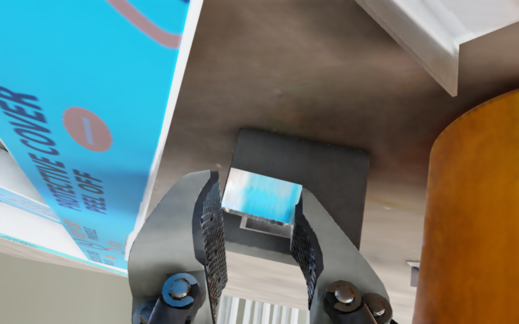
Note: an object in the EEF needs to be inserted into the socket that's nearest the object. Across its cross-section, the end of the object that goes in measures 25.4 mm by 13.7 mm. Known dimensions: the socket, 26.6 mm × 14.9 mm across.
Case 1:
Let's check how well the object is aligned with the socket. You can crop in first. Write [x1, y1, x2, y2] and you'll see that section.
[160, 100, 350, 290]
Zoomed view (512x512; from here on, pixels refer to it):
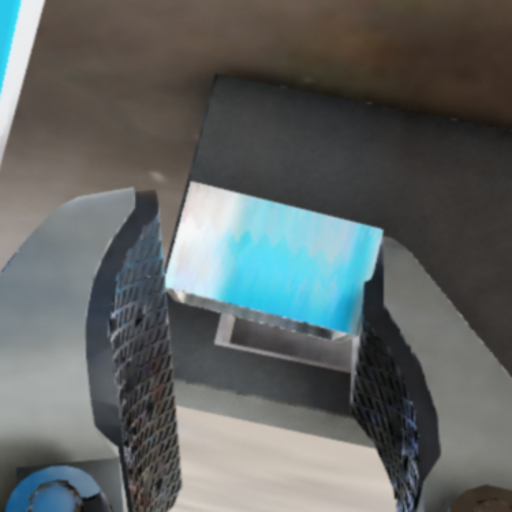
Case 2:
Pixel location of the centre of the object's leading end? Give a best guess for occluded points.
[268, 277]
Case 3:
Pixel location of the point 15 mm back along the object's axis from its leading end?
[270, 266]
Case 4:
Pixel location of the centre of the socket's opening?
[311, 314]
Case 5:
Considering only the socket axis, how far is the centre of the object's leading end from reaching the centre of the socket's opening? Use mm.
17.2 mm
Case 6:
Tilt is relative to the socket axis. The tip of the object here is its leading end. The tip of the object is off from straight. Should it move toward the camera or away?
toward
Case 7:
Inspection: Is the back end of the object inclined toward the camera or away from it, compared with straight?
The back end is inclined 12° toward the camera.
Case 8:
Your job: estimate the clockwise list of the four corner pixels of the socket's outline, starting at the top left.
[241, 255], [400, 288], [384, 376], [221, 341]
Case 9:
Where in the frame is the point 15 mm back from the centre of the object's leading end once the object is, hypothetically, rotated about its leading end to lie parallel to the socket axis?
[269, 243]
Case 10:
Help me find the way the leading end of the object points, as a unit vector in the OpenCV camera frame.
[-0.01, 0.19, 0.98]
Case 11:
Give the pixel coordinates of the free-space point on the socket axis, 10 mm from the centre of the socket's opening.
[314, 296]
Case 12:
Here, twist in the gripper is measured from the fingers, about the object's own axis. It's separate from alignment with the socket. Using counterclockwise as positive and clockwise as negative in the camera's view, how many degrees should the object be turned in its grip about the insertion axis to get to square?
+16°
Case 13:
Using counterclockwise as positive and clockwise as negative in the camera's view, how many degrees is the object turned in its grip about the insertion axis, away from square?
-16°
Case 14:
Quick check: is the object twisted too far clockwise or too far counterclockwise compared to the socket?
clockwise
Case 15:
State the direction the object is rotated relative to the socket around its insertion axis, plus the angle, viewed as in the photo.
clockwise, 2°
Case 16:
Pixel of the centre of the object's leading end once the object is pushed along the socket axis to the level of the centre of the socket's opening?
[267, 309]
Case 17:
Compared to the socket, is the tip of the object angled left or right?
Left.
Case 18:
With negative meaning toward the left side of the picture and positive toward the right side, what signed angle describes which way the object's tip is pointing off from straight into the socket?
-2°
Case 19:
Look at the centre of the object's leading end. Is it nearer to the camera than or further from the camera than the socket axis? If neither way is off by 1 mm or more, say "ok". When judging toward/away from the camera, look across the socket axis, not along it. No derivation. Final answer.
ok
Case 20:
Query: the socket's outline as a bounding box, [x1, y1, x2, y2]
[221, 255, 400, 376]
